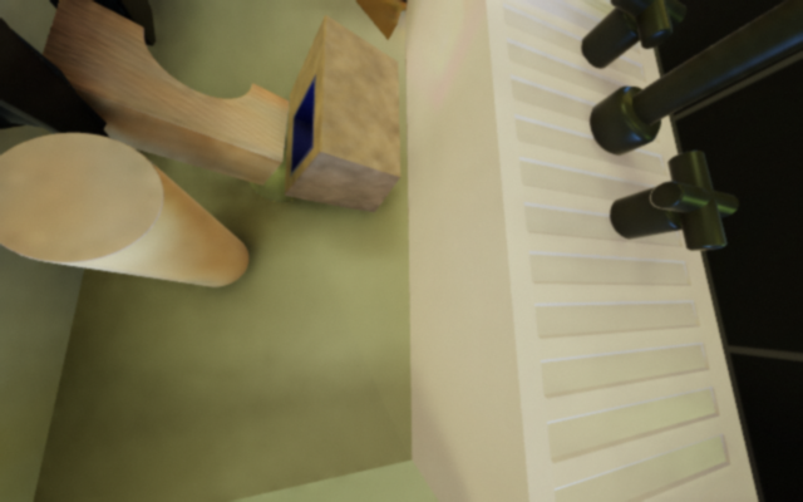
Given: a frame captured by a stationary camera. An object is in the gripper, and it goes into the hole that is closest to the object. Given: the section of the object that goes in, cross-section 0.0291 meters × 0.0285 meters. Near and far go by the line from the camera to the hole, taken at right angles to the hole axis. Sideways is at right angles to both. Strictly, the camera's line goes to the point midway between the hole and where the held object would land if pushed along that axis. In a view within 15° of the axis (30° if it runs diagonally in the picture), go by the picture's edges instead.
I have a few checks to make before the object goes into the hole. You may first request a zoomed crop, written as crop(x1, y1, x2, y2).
crop(0, 0, 360, 360)
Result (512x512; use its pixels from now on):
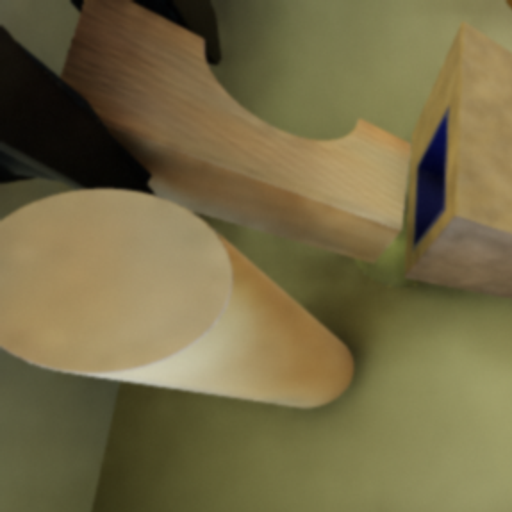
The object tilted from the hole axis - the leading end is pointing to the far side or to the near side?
Far side
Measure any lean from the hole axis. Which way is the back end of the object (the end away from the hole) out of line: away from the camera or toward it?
Toward it
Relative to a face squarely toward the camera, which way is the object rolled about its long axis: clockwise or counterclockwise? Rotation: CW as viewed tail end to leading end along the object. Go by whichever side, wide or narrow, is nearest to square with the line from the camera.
Counterclockwise
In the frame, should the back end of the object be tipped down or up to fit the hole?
down
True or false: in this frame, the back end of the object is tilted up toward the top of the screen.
True
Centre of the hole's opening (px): [429, 185]
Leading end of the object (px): [391, 207]
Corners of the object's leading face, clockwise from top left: [411, 144], [402, 231], [374, 264], [383, 189]
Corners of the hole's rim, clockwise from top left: [446, 113], [443, 207], [414, 246], [418, 167]
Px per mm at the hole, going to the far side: 0.7
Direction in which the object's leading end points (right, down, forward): [0.74, 0.14, 0.66]
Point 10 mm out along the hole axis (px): [397, 173]
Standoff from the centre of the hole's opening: 10.3 mm
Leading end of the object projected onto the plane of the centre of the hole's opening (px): [424, 217]
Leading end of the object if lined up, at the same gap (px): [396, 173]
